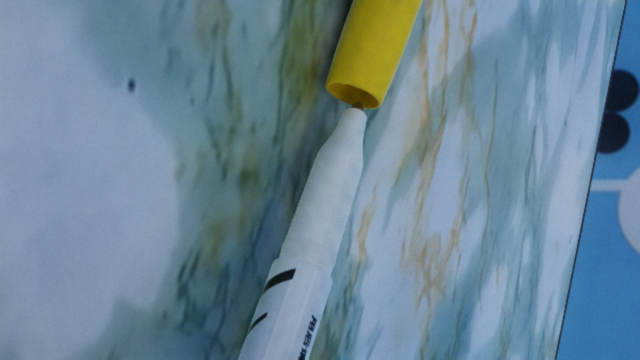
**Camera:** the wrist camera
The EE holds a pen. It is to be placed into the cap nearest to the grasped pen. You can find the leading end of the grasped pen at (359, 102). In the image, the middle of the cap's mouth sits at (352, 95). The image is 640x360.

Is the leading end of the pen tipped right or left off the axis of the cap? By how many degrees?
Left, 1 degree
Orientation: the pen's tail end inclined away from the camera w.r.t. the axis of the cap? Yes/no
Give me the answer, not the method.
No
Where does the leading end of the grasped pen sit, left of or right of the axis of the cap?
Right
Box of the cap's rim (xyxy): [328, 83, 378, 107]
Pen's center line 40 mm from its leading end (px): (288, 314)
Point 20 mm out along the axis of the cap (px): (314, 200)
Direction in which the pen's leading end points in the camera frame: [0.30, -0.86, 0.41]
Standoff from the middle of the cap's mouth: 0.6 mm
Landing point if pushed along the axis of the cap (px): (360, 99)
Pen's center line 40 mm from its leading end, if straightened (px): (280, 318)
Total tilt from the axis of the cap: 11 degrees
